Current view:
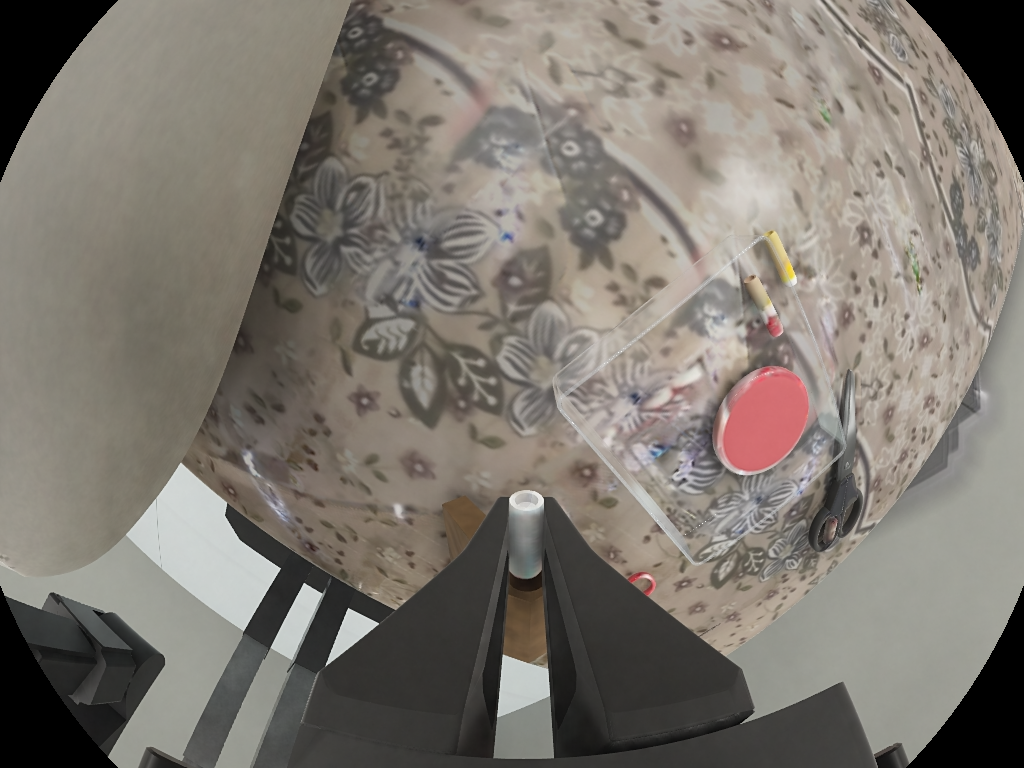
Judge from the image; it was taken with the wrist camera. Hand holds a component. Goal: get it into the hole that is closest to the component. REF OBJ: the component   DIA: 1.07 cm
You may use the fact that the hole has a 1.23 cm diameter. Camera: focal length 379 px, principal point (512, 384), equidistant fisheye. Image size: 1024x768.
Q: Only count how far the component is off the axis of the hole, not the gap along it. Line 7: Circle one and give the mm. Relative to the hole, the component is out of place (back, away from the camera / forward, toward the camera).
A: Back, away from the camera, 2.0 mm

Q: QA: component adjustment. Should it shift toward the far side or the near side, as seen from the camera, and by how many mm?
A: Near side, 2.0 mm

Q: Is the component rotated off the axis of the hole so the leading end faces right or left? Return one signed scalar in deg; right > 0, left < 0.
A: 0

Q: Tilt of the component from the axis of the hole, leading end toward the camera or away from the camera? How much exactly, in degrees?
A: 0 degrees

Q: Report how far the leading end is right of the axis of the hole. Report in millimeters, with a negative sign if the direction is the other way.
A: -0.7

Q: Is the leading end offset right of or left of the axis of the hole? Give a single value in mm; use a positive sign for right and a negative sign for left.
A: -0.7
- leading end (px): (525, 568)
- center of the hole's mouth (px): (527, 576)
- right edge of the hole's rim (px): (546, 576)
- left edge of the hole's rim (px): (507, 576)
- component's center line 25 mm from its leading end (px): (526, 509)
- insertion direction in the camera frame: [0.01, 0.93, 0.36]
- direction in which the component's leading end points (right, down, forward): [0.01, 0.94, 0.35]
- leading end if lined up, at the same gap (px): (527, 573)
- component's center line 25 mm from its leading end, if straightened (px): (525, 509)
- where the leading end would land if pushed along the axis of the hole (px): (525, 572)
